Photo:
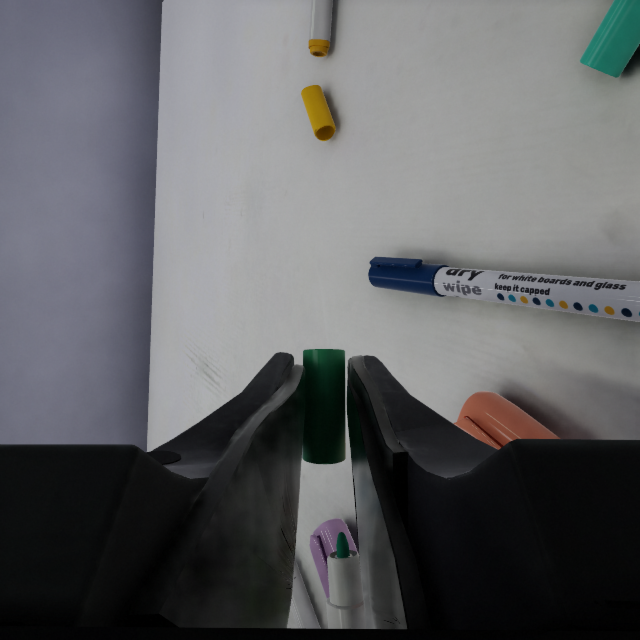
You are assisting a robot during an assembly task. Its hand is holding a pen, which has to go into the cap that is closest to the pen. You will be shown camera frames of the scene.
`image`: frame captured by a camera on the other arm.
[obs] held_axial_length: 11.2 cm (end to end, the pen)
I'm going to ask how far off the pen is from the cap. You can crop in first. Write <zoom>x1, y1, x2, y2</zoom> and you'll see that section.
<zoom>180, 350, 470, 640</zoom>
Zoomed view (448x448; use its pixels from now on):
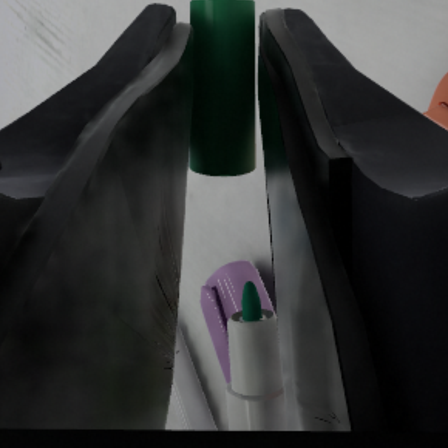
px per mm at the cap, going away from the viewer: 1.0

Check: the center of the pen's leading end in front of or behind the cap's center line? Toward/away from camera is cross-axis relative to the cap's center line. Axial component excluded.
behind

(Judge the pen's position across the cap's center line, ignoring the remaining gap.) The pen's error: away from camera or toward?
Away from the camera.
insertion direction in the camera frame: [0.00, -1.00, 0.09]

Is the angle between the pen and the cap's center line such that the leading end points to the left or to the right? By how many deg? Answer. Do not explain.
left, 5.2°

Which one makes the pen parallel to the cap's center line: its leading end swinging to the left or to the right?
right

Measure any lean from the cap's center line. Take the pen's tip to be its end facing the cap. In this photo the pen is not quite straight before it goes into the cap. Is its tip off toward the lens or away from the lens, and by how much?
Away from the lens, 2.5°

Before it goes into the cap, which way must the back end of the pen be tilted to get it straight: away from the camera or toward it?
The back end must be tilted 2.5° away from the camera.
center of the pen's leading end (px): x=249, y=281
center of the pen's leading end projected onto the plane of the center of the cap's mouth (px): x=248, y=165
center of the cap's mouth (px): x=222, y=170
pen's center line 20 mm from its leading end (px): x=259, y=396
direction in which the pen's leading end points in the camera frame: [-0.09, -0.99, 0.13]
